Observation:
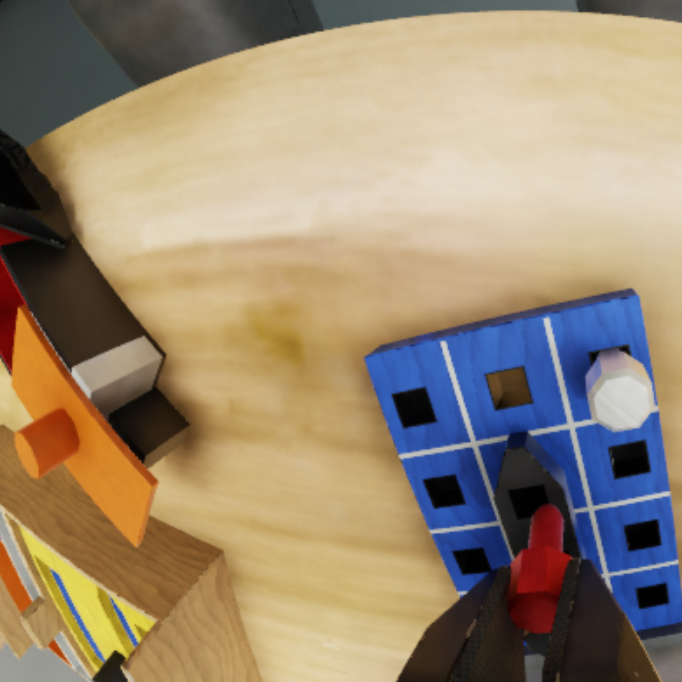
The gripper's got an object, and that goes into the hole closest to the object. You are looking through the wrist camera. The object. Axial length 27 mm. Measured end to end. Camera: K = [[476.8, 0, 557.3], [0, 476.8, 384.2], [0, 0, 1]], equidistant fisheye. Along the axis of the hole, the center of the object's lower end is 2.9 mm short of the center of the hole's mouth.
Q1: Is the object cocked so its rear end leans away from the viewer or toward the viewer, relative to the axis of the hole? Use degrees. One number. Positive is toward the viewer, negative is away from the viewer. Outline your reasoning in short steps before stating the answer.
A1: Leading end at x=548, y=511
20 mm back along its center line: x=542, y=585
If it were straight, that would be at x=543, y=577
The difference has a component of 8.2 px away from the viewer
At about 4.15 px/mm, that's 8.2 / 4.15 = 2.0 mm
Its rear end leans asin(2.0 / 20) = 6° that way, so its leading end points toward the viewer
Answer: -6

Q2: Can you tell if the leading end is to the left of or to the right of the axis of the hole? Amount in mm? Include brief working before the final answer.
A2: Leading end at x=548, y=511, hole at x=530, y=502
Gap along the axis ≈ 2.9 mm
Pushed straight in, it lands at x=549, y=503
Its miss has a component of 18.9 px to the right
Scale that way ≈ 4.8 px/mm
Offset = 18.9 / 4.8 = 3.9 mm
Answer: right, 3.9 mm

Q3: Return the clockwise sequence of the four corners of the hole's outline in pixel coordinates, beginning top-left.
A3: x=507, y=490, x=543, y=484, x=552, y=514, x=517, y=519

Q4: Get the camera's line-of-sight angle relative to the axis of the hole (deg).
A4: 34°

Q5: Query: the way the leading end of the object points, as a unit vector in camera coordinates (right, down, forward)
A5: [0.04, -0.43, 0.90]

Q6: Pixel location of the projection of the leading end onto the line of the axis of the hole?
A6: x=529, y=510
